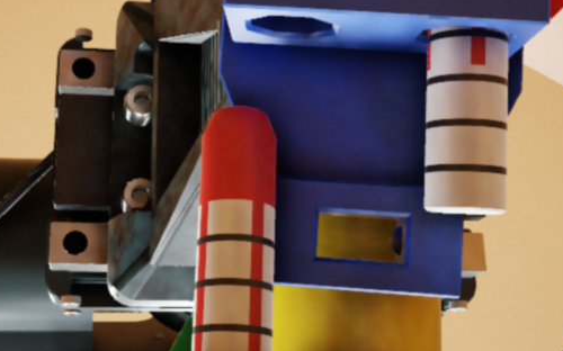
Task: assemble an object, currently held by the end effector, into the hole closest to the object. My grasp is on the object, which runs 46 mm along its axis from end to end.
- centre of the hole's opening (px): (291, 27)
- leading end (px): (240, 114)
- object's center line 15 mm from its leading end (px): (236, 234)
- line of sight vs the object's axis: 68.7°
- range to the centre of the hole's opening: 10.7 cm
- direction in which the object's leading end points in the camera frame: [0.03, -0.94, 0.34]
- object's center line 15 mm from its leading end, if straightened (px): (233, 237)
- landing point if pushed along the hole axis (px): (244, 36)
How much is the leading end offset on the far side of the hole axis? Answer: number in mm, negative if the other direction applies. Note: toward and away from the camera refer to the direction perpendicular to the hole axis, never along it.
6.0
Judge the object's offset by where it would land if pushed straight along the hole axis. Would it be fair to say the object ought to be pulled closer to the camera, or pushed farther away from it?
pulled
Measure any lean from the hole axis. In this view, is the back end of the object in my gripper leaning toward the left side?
No
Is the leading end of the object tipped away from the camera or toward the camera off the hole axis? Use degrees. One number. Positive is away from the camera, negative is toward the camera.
13.4
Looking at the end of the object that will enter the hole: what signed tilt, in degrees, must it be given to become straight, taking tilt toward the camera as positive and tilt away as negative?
13.4°
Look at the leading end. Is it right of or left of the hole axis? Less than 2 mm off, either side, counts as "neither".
left
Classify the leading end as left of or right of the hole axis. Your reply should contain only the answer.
left
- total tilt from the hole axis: 13.5°
